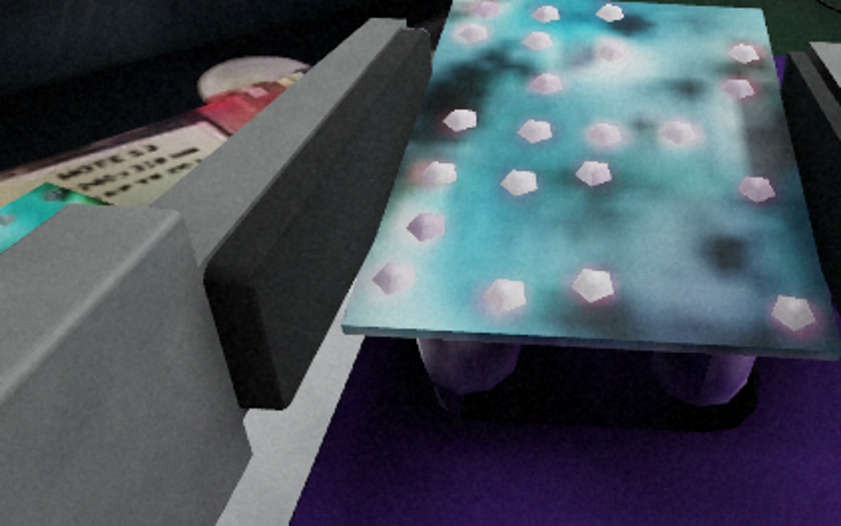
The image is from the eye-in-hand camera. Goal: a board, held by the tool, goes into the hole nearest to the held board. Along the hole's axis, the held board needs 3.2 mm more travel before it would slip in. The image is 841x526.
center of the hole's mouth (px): [610, 242]
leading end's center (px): [594, 226]
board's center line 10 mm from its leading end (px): [597, 172]
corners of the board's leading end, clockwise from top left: [489, 98], [717, 112], [750, 417], [413, 395]
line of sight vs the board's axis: 40°
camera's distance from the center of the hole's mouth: 9.1 cm
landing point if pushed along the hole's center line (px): [597, 242]
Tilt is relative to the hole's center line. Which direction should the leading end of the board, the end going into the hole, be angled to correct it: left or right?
right
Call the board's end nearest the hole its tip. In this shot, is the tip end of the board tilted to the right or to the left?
It's tilted to the left.
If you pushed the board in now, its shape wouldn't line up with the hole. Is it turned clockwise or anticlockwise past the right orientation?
It's turned anticlockwise past it.
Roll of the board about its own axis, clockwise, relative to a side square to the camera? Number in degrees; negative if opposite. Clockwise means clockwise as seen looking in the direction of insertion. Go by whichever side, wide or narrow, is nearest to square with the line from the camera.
1
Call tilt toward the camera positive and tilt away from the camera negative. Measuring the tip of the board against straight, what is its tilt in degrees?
-2°
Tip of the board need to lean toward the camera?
Yes
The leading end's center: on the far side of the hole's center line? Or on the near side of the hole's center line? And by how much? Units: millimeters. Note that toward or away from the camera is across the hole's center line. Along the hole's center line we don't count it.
0 mm
